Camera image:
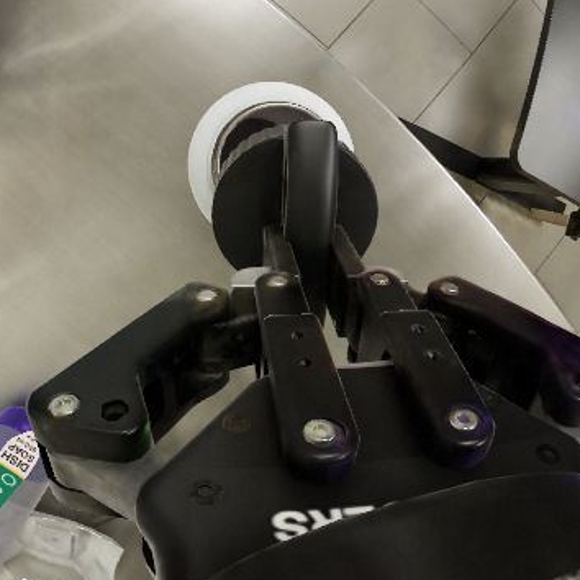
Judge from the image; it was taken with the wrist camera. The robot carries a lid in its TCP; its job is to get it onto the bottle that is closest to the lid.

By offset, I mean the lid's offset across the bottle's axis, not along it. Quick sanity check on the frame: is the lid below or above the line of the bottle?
Below
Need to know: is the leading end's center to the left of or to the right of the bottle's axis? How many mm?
Right, 4.4 mm
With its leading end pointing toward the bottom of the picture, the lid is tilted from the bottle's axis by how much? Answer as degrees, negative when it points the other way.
-15
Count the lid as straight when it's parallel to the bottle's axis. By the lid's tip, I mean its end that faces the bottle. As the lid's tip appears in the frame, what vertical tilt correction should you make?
Tip tilted down
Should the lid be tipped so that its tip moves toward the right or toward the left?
Its tip should move toward the left.
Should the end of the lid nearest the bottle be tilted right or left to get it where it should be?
left
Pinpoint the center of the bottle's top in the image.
(279, 166)
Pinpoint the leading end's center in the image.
(291, 200)
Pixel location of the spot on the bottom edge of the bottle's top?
(278, 231)
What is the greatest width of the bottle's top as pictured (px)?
129 px
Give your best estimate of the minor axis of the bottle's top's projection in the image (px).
127 px
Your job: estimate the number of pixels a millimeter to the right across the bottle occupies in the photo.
2.2
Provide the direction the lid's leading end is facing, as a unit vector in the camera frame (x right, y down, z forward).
[0.11, -0.43, 0.90]
